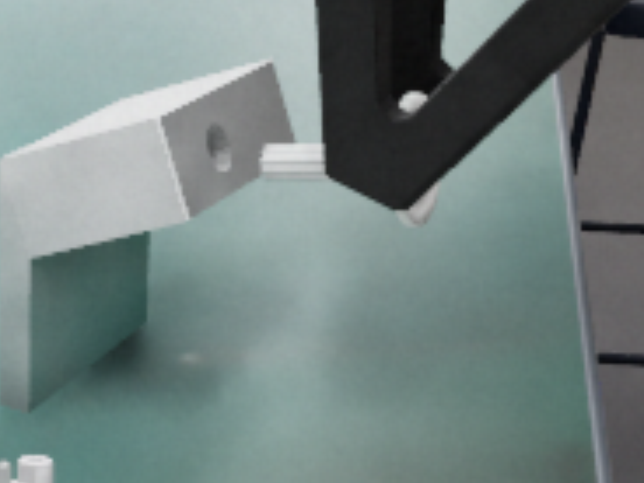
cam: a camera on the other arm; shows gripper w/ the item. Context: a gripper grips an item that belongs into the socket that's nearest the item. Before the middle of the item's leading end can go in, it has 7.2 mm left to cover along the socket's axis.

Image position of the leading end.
[267, 163]
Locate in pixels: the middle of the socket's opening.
[219, 147]
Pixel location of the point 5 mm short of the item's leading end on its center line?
[296, 162]
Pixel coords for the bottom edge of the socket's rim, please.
[224, 172]
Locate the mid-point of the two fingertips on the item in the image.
[387, 173]
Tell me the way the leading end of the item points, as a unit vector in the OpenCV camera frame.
[-0.87, -0.06, 0.49]
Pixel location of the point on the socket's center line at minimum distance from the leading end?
[258, 137]
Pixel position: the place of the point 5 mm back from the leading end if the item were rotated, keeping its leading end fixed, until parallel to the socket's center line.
[294, 156]
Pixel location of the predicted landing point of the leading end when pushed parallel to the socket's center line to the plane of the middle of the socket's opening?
[228, 172]
